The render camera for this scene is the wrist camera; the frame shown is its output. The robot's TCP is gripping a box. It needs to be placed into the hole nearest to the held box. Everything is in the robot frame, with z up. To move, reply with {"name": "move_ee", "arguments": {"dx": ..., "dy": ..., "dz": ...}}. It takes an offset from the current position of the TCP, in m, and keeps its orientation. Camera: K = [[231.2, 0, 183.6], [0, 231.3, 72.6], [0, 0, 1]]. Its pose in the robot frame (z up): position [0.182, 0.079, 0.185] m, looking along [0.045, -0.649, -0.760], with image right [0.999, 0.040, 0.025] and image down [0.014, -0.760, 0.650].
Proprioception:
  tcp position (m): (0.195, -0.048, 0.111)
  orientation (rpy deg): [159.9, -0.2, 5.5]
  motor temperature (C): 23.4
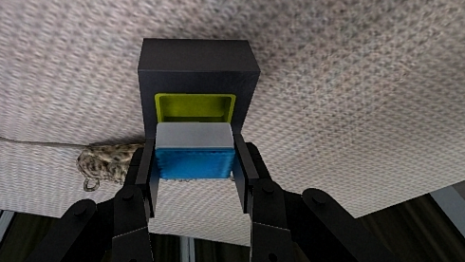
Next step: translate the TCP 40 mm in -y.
{"name": "move_ee", "arguments": {"dx": 0.000, "dy": -0.040, "dz": 0.000}}
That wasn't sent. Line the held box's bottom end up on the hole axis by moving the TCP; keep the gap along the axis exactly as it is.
{"name": "move_ee", "arguments": {"dx": 0.002, "dy": 0.003, "dz": 0.000}}
